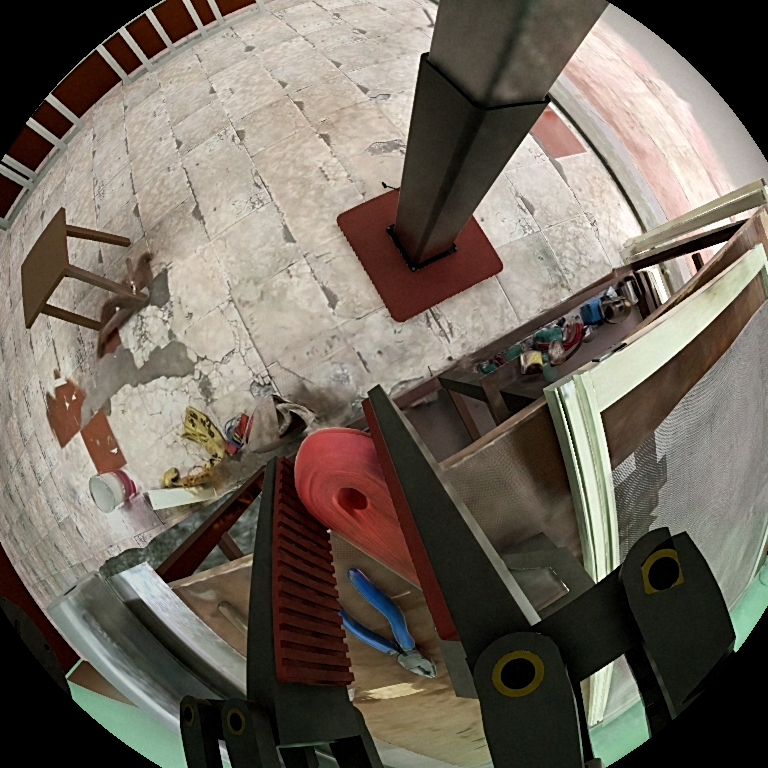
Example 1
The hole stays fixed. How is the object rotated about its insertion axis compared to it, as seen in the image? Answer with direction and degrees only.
clockwise 2 degrees
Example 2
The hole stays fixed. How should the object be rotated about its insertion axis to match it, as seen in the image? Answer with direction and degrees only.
counterclockwise 2 degrees
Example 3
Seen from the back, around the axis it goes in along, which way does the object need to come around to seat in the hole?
Counterclockwise
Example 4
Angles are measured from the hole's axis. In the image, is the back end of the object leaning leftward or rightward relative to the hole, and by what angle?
Leftward, 7°
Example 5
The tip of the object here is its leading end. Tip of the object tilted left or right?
Right
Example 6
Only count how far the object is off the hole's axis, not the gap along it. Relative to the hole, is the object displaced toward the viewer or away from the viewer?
Toward the viewer
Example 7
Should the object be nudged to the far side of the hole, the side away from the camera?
Yes
